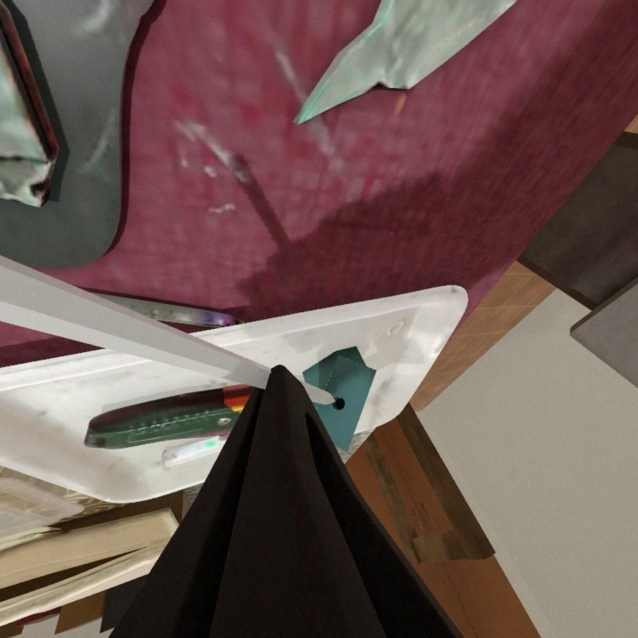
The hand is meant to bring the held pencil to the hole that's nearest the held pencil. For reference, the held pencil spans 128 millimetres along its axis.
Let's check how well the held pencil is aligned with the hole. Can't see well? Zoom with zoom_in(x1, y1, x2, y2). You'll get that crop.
zoom_in(290, 370, 390, 470)
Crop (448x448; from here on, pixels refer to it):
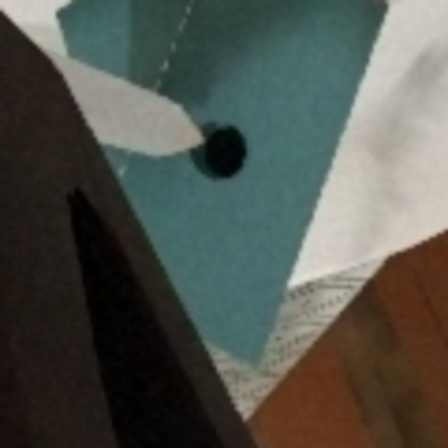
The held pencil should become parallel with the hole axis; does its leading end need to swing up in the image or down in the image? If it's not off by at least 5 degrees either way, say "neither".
neither
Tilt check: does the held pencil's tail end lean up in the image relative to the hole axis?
Yes
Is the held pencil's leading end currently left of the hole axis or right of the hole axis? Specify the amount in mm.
2.1 mm left
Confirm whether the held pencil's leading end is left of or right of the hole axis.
Left
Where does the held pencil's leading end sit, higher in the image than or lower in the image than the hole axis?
Higher
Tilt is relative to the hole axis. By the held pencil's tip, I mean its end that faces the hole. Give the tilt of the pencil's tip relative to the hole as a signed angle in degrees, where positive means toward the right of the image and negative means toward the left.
+11°
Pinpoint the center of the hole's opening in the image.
x=218, y=150
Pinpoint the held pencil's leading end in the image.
x=198, y=139
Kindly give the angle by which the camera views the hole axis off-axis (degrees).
4
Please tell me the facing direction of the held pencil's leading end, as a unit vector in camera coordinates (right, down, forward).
[0.33, 0.38, 0.86]
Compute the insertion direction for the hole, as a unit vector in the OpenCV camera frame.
[0.15, 0.34, 0.93]
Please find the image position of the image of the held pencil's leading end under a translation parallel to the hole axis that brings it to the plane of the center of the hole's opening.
x=201, y=140
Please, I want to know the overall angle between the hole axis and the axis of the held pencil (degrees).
12
